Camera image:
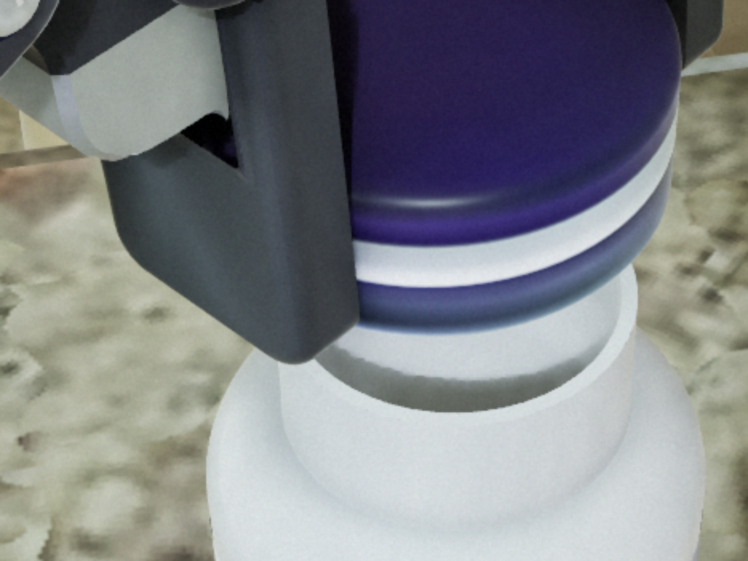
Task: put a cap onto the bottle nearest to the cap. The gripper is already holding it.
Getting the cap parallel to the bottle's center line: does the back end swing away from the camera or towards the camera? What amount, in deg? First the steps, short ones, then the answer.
Leading end at [435, 168]
10 mm back along its center line: [433, 77]
If it were straight, that would be at [433, 75]
The difference has a component of 1.5 px towards the camera
At about 7.78 px/mm, that's 1.5 / 7.78 = 0.2 mm
Its back end leans asin(0.2 / 10) = 1° that way, so its leading end points away from the camera
=> Away, 1°

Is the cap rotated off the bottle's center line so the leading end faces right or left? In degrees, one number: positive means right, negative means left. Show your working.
Leading end at [435, 168]
10 mm back along its center line: [433, 77]
If it were straight, that would be at [433, 75]
The difference has a component of 0.9 px left
At about 12.33 px/mm, that's 0.9 / 12.33 = 0.1 mm
Its back end leans asin(0.1 / 10) = 1° that way, so its leading end points right
=> 1

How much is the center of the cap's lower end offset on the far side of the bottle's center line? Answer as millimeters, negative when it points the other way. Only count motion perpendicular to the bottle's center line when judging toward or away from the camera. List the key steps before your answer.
Leading end at [435, 168], bottle at [456, 289]
Gap along the axis ≈ 19.0 mm
Pushed straight on, it lands at [439, 325]
Its miss has a component of 36.3 px towards the camera
Scale that way ≈ 7.67 px/mm
Offset = 36.3 / 7.67 = 4.7 mm
=> -4.7
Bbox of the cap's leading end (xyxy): [198, 21, 669, 340]
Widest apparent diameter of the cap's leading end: 472 px
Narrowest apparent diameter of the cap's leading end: 319 px
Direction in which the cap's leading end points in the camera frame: [-0.02, 0.67, 0.74]
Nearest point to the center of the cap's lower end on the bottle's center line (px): [453, 132]
